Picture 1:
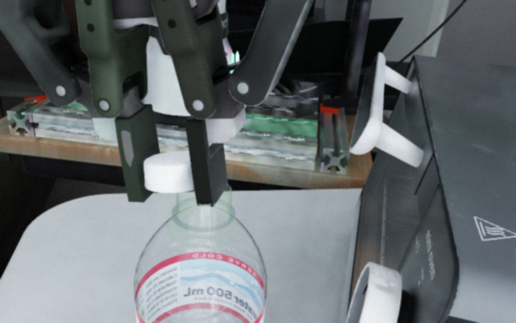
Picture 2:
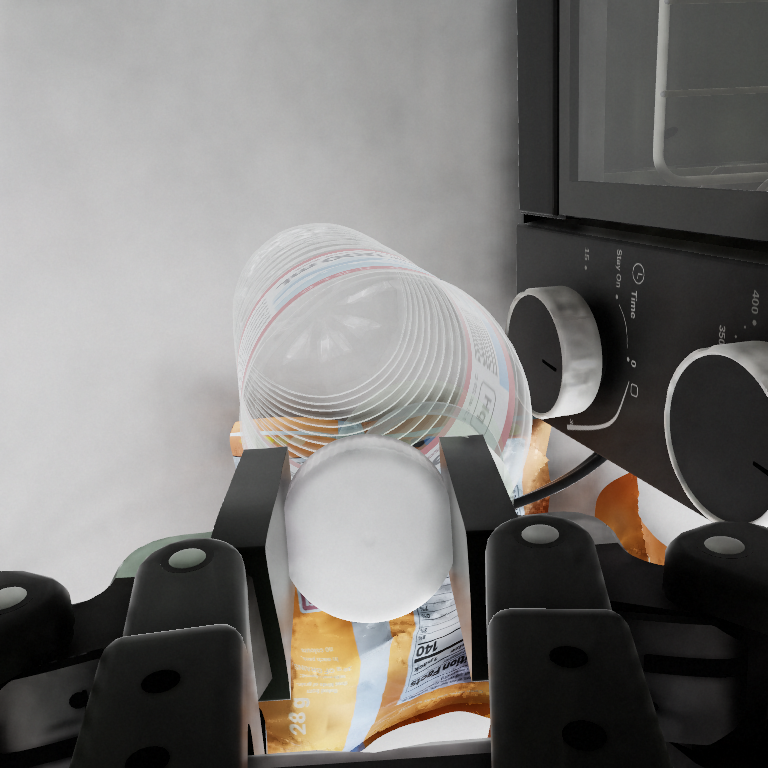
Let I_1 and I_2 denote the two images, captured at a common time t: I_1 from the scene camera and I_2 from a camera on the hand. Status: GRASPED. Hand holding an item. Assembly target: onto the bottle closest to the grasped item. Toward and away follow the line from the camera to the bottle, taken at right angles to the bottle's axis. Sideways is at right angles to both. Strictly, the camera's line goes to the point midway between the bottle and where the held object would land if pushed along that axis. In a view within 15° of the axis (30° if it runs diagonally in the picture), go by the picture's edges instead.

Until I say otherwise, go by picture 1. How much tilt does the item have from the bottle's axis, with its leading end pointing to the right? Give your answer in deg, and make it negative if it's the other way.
4.0
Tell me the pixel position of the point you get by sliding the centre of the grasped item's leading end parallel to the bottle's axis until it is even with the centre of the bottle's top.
(177, 206)
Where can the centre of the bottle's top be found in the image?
(203, 211)
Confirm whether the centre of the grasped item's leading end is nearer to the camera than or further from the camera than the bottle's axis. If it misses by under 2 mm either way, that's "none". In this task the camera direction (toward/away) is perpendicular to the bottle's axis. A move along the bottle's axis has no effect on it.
further
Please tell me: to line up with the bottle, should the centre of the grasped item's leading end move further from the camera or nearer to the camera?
nearer
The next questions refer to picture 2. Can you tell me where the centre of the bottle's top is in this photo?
(428, 480)
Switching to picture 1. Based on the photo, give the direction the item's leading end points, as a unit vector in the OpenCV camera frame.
[0.02, 0.97, 0.25]
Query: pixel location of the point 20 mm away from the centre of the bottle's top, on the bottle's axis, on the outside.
(204, 171)
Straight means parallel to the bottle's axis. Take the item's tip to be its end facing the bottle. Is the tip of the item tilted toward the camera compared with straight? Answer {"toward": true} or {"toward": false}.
{"toward": true}
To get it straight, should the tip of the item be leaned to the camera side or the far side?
Lean it 11.6° to the far side.
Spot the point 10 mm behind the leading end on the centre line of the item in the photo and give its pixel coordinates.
(175, 160)
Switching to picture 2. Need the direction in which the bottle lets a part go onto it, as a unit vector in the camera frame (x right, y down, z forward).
[-0.18, -0.26, 0.95]
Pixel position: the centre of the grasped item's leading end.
(367, 518)
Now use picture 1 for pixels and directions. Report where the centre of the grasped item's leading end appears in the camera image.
(176, 182)
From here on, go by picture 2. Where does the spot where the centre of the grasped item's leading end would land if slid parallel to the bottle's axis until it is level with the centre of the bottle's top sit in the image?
(356, 489)
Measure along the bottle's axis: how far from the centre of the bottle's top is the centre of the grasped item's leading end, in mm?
11.9 mm
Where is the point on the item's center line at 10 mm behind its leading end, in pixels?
(368, 536)
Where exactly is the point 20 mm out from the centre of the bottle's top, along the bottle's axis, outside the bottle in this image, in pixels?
(458, 529)
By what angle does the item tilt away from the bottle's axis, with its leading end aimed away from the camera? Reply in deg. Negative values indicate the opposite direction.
11.6
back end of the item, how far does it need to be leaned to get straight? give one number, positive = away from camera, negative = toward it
+11.6°
